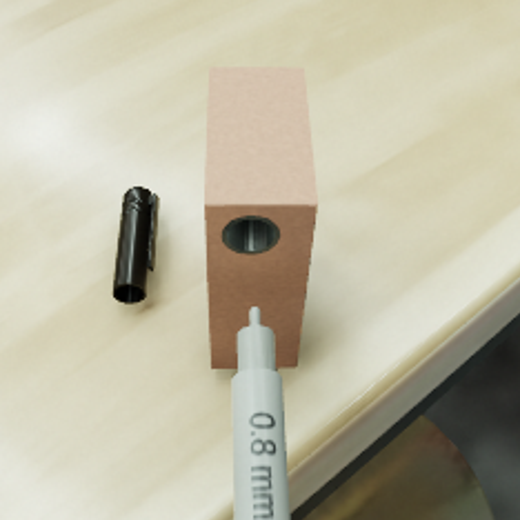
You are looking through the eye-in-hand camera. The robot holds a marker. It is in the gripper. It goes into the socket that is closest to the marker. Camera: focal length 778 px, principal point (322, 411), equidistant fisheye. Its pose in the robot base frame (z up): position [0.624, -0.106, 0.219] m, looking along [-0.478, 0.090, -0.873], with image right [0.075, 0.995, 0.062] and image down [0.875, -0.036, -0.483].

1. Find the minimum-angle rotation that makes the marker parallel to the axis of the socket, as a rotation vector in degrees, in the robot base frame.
[0, 0, 0]
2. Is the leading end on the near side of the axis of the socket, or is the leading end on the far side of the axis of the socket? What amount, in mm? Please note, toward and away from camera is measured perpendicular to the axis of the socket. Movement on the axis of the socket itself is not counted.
near side, 2.0 mm
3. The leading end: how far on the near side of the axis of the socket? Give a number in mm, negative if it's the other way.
2.0
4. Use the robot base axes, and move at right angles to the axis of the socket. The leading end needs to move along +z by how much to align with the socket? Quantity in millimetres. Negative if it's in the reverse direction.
-2.0
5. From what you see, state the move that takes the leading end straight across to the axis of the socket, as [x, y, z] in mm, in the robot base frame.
[0.0, -0.5, -2.0]
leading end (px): (254, 307)
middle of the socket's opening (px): (250, 235)
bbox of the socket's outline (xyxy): [226, 219, 274, 251]
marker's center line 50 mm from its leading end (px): (261, 501)
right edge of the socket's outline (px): (275, 234)
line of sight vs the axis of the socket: 48 deg
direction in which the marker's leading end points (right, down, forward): [-0.07, -0.88, 0.47]
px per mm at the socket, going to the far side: 2.5
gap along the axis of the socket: 25.1 mm
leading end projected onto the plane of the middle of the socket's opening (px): (252, 230)
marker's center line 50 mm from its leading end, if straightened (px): (262, 501)
